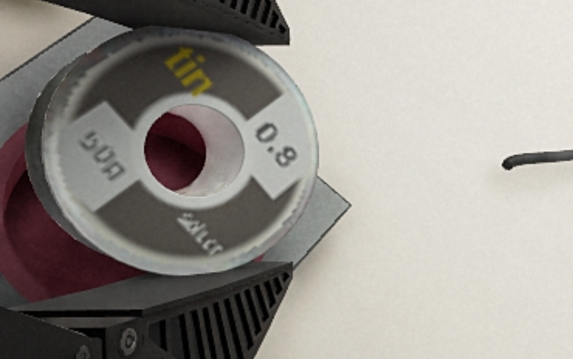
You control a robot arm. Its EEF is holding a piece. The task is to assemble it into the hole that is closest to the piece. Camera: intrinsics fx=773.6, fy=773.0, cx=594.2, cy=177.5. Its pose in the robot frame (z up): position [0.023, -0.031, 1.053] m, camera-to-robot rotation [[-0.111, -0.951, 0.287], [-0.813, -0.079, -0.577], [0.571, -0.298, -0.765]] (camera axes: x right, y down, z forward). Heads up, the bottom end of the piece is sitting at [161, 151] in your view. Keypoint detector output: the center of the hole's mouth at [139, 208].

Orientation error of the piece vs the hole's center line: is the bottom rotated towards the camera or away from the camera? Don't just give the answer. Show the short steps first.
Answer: Bottom at [161, 151]
30 mm back along its center line: [196, 153]
If it were straight, that would be at [180, 109]
The difference has a component of 33.3 px towards the camera
At about 4.13 px/mm, that's 33.3 / 4.13 = 8.1 mm
Its top leans asin(8.1 / 30) = 16° that way, so its bottom points away from the camera
So: away

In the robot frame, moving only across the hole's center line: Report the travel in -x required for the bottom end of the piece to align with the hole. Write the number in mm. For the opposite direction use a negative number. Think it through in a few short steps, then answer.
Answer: Move right ≈ 0.7 mm, along [-0.30, -0.95, 0.00]
Move away from the camera ≈ -10.9 mm, along [0.95, -0.30, 0.00]
x: 0.7 × -0.3 + -10.9 × 0.95 = -10.6 mm
So: 10.6

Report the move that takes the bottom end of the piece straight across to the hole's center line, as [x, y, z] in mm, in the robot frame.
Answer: [-10.6, 2.6, 0.0]

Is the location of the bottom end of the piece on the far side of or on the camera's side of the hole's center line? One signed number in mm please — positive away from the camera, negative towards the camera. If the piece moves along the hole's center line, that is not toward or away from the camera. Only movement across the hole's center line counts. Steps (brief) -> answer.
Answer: Bottom at [161, 151], hole at [139, 208]
Gap along the axis ≈ 16.4 mm
Pushed straight in, it lands at [153, 171]
Its miss has a component of 39.5 px away from the camera
Scale that way ≈ 3.63 px/mm
Offset = 39.5 / 3.63 = 10.9 mm
So: 10.9

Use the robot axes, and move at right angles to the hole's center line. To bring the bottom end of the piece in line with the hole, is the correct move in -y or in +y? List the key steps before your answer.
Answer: Move right ≈ 0.7 mm, along [-0.30, -0.95, 0.00]
Move away from the camera ≈ -10.9 mm, along [0.95, -0.30, 0.00]
y: 0.7 × -0.95 + -10.9 × -0.3 = 2.6 mm
So: +y

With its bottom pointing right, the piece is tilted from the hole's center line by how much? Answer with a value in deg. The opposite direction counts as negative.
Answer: -12

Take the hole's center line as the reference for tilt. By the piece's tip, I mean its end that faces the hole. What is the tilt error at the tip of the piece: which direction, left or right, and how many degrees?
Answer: Left, 12°

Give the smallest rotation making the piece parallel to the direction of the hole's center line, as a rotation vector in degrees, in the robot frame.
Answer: [-7, 19, 0]

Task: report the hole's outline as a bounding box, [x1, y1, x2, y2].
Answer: [2, 106, 255, 316]

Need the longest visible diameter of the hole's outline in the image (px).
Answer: 253

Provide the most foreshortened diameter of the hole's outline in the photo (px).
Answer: 210

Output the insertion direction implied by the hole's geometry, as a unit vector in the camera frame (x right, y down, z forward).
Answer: [-0.57, 0.30, 0.76]

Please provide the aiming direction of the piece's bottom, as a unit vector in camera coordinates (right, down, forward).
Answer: [-0.67, -0.04, 0.74]

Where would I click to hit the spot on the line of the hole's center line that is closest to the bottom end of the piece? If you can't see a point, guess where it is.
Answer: [147, 190]
